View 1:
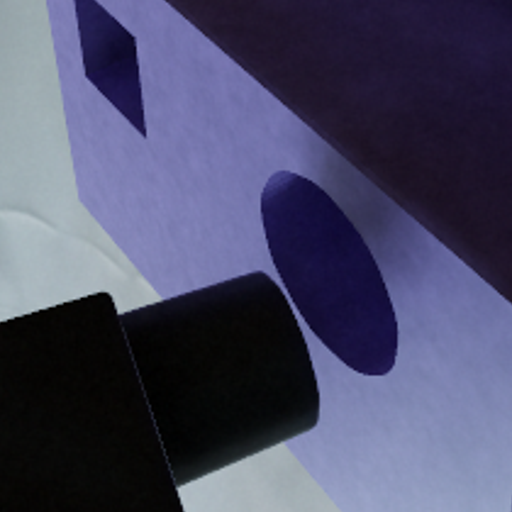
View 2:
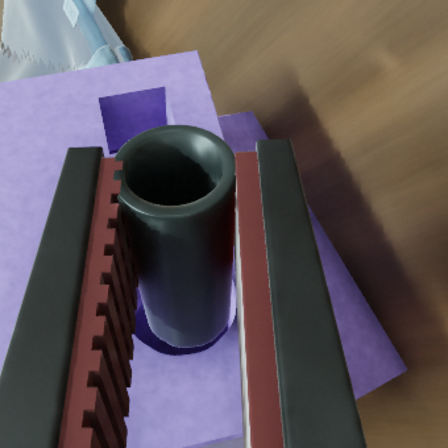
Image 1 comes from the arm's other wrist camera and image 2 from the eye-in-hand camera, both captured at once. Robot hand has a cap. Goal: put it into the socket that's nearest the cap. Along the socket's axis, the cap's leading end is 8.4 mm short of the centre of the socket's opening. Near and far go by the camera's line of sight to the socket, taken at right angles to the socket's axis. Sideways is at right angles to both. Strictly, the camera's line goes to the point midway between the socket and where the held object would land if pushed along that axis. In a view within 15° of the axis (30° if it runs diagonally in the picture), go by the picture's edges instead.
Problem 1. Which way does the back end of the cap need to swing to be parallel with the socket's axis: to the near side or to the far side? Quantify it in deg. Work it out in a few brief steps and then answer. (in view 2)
Leading end at (188, 311)
30 mm back along its center line: (177, 204)
If it were straight, that would be at (190, 241)
The difference has a component of 39.4 px to the far side
At about 6.48 px/mm, that's 39.4 / 6.48 = 6.1 mm
Its back end leans asin(6.1 / 30) = 12° that way, so its leading end points to the near side
=> 12° to the near side
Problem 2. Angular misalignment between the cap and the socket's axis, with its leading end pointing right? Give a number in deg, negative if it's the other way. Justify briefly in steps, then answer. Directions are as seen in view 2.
Leading end at (188, 311)
30 mm back along its center line: (177, 204)
If it were straight, that would be at (190, 241)
The difference has a component of 13.6 px left
At about 7.22 px/mm, that's 13.6 / 7.22 = 1.9 mm
Its back end leans asin(1.9 / 30) = 4° that way, so its leading end points right
=> 4
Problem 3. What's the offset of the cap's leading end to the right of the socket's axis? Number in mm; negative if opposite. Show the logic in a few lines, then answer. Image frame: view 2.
Leading end at (188, 311), socket at (179, 298)
Gap along the axis ≈ 8.4 mm
Pushed straight in, it lands at (188, 324)
Its miss has a component of 8.3 px right
Scale that way ≈ 5.18 px/mm
Offset = 8.3 / 5.18 = 1.6 mm
=> 1.6
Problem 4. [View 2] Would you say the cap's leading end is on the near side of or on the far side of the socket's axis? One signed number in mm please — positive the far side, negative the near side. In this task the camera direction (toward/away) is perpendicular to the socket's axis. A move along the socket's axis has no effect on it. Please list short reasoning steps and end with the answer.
View 2: leading end at (188, 311), socket at (179, 298)
View 1: leading end at (289, 346), socket at (325, 273)
Let g be the gap along the axis, d the offset away from view 2's camera, and s the offset to the right in view 2
s ≈ 1.6 mm
In view 2 it looks -2.2 mm out along the axis: 0.33 g + 0.94 d - 0.02 s = -2.2
In view 1 it looks 6.3 mm out along the axis: 0.91 g + 0.16 d - 0.38 s = 6.3
Solving: g = 8.5 mm, d = -5.3 mm
=> -5.3
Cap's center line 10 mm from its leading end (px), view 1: (188, 384)
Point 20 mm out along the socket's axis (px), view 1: (153, 371)
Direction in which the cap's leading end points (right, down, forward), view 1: [0.92, -0.26, 0.28]
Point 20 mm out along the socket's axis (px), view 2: (179, 259)
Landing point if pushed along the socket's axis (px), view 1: (360, 305)
